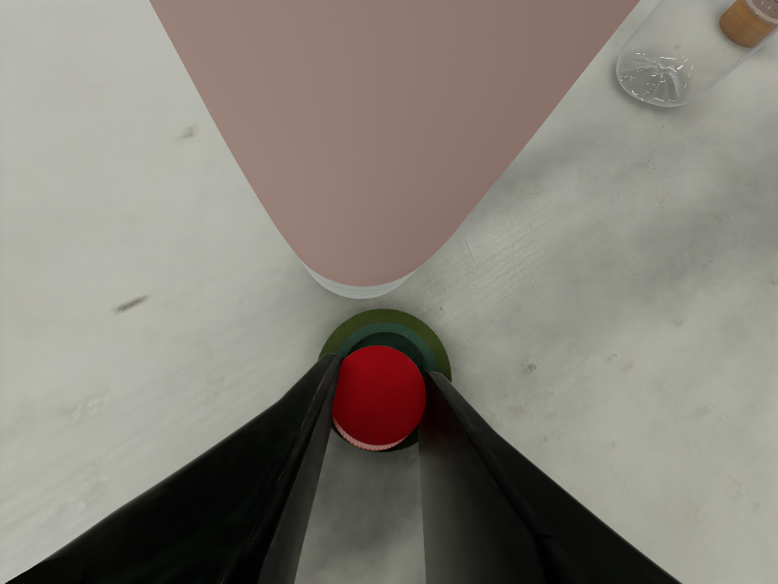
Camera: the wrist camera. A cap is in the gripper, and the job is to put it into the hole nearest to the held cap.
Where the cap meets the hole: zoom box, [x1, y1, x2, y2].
[240, 250, 500, 510]
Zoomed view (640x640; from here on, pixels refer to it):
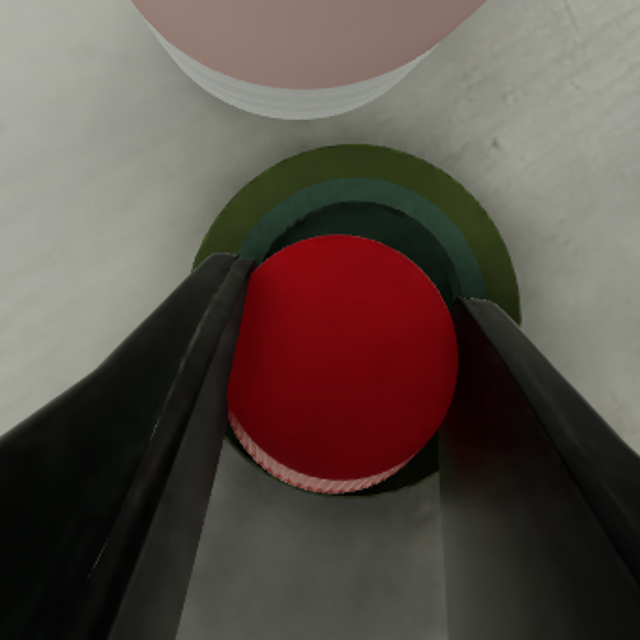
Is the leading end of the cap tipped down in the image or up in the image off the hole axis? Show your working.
Leading end at x=334, y=366
10 mm back along its center line: x=341, y=346
If it were straight, that would be at x=339, y=375
The difference has a component of 29.0 px up in the image
At about 8.27 px/mm, that's 29.0 / 8.27 = 3.5 mm
Its tail end leans asin(3.5 / 10) = 20° that way, so its leading end points down in the image
Answer: down
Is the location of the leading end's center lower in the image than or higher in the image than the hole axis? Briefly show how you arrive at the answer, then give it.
Leading end at x=334, y=366, hole at x=357, y=310
Gap along the axis ≈ 9.4 mm
Pushed straight in, it lands at x=330, y=358
Its miss has a component of 47.7 px down in the image
Scale that way ≈ 6.73 px/mm
Offset = 47.7 / 6.73 = 7.1 mm
Answer: lower
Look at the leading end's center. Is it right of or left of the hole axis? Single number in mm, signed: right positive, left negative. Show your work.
Leading end at x=334, y=366, hole at x=357, y=310
Gap along the axis ≈ 9.4 mm
Pushed straight in, it lands at x=330, y=358
Its miss has a component of 26.9 px left
Scale that way ≈ 6.38 px/mm
Offset = 26.9 / 6.38 = 4.2 mm
Answer: -4.2
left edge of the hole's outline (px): x=246, y=311
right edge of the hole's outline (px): x=464, y=310
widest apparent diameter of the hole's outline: 228 px
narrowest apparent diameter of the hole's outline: 216 px
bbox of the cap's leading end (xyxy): [220, 260, 442, 492]
